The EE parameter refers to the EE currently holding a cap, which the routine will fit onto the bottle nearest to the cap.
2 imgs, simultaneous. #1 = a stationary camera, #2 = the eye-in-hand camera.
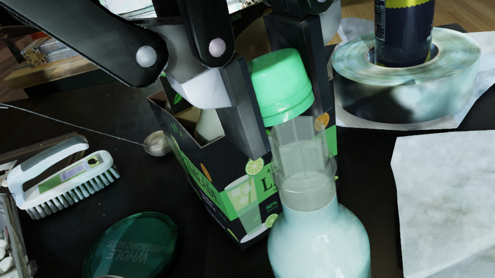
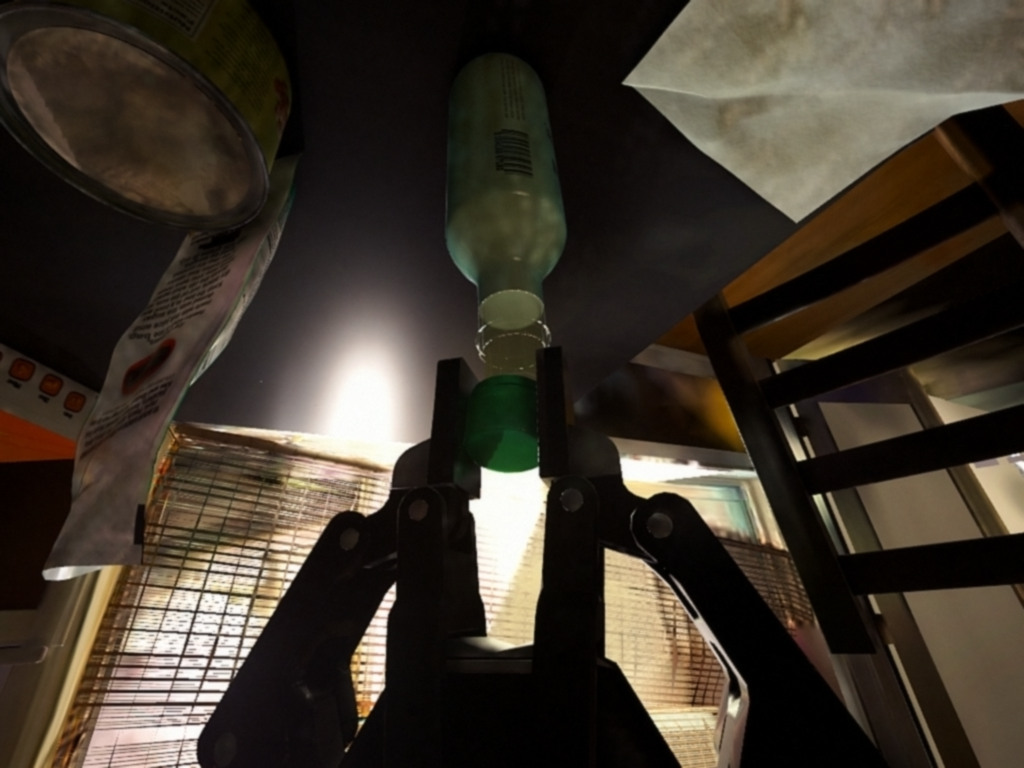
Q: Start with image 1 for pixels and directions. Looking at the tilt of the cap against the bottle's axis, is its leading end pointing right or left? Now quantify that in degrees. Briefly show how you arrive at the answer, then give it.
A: Leading end at x=281, y=109
10 mm back along its center line: x=271, y=84
If it were straight, that would be at x=276, y=85
The difference has a component of 5.0 px left
At about 2.9 px/mm, that's 5.0 / 2.9 = 1.7 mm
Its back end leans asin(1.7 / 10) = 10° that way, so its leading end points right
Answer: Right, 10°
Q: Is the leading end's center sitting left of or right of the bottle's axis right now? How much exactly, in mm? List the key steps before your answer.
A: Leading end at x=281, y=109, bottle at x=296, y=130
Gap along the axis ≈ 7.6 mm
Pushed straight on, it lands at x=284, y=126
Its miss has a component of 10.4 px left
Scale that way ≈ 2.74 px/mm
Offset = 10.4 / 2.74 = 3.8 mm
Answer: Left, 3.8 mm
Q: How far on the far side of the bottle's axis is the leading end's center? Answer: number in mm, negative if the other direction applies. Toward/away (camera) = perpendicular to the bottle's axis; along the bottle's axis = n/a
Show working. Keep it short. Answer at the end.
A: Image 1: leading end at x=281, y=109, bottle at x=296, y=130
Image 2: leading end at x=510, y=401, bottle at x=516, y=386
Let g be the gap along the axis, d the offset away from image 1's camera, and s the offset to the right in image 1
s ≈ -3.8 mm
In image 1 it looks 8.6 mm out along the axis: 0.81 g + 0.58 d + 0.01 s = 8.6
In image 2 it looks 4.3 mm out along the axis: 0.89 g - 0.43 d + 0.16 s = 4.3
Solving: g = 7.6 mm, d = 4.3 mm
Answer: 4.3
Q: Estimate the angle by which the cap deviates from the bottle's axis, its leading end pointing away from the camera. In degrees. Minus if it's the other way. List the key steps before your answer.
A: Leading end at x=281, y=109
10 mm back along its center line: x=271, y=84
If it were straight, that would be at x=276, y=85
The difference has a component of 2.4 px away from the camera
At about 1.33 px/mm, that's 2.4 / 1.33 = 1.8 mm
Its back end leans asin(1.8 / 10) = 10° that way, so its leading end points towards the camera
Answer: -10
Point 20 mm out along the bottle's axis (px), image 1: x=287, y=82
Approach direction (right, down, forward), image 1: [0.23, 0.79, 0.57]
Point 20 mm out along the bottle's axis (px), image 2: x=520, y=444
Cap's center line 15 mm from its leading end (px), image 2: x=507, y=442
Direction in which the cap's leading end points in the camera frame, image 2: [0.05, -0.75, 0.65]
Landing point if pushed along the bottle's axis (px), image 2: x=509, y=379
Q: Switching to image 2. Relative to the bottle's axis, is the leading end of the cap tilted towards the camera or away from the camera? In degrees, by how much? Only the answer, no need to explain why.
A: Away, 13°
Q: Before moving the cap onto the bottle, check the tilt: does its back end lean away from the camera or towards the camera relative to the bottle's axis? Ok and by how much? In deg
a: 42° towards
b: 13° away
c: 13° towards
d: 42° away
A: c
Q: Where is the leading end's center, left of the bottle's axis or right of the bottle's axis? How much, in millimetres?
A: Left, 2.2 mm
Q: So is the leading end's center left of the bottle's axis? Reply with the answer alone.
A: Yes
